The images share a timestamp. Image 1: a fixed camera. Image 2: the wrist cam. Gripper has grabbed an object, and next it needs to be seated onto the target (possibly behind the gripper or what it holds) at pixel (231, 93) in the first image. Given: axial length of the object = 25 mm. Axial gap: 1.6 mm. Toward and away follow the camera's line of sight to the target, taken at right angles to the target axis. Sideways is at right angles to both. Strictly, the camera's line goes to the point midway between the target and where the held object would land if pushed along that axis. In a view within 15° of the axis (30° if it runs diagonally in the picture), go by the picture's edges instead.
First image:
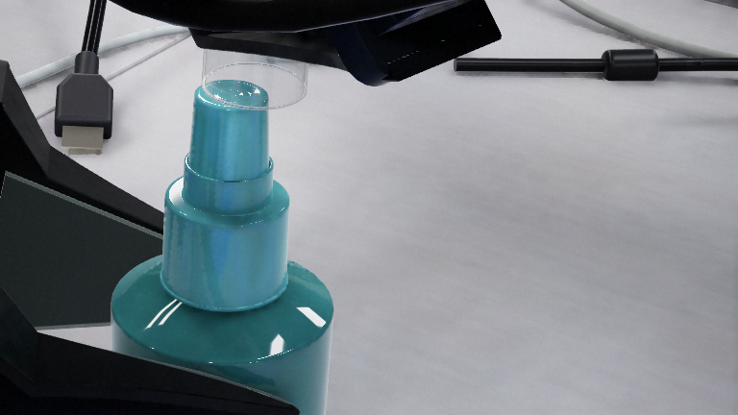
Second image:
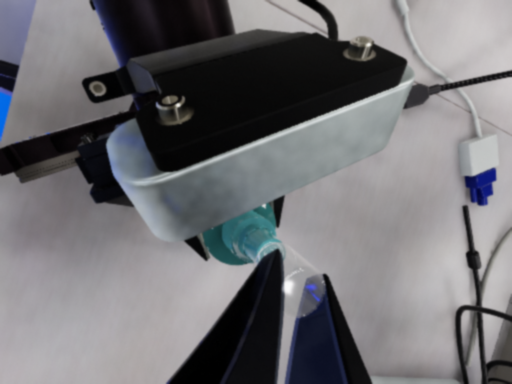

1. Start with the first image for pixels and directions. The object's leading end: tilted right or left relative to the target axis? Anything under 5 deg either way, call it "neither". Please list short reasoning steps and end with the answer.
Leading end at (254, 86)
10 mm back along its center line: (257, 39)
If it were straight, that would be at (256, 38)
The difference has a component of 0.3 px right
At about 5.25 px/mm, that's 0.3 / 5.25 = 0.1 mm
Its tail end leans asin(0.1 / 10) = 1° that way, so its leading end points left
Answer: neither
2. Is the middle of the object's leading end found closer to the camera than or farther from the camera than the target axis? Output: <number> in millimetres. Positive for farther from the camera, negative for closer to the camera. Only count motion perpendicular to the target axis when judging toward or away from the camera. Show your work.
The first image: leading end at (254, 86), target at (231, 93)
The second image: leading end at (275, 265), target at (271, 254)
Let g be the gap along the axis, d the offset away from the first image's camera, and s the offset to the right in the first image
s ≈ 4.3 mm
In the first image it looks 1.5 mm out along the axis: 0.91 g + 0.42 d = 1.5
In the second image it looks 2.1 mm across the axis (down is positive): -0.85 d + 0.52 s = 2.1
Solving: g = 1.6 mm, d = 0.2 mm
Answer: +0.2
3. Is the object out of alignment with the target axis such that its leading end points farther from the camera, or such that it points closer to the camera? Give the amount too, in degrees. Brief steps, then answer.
If it were straight, the object would be seen about 66° from end-on
It's seen about 64° from end-on
Its tail end leans 66 - 64 = 2° closer to the camera, so its leading end points farther from the camera
Answer: farther, 2 deg
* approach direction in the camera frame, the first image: [-0.08, 0.87, 0.48]
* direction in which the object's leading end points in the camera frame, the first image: [-0.09, 0.86, 0.50]
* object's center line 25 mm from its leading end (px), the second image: (302, 292)
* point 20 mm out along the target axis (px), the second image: (292, 273)
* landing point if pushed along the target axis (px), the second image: (274, 263)
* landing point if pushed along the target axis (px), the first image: (254, 93)
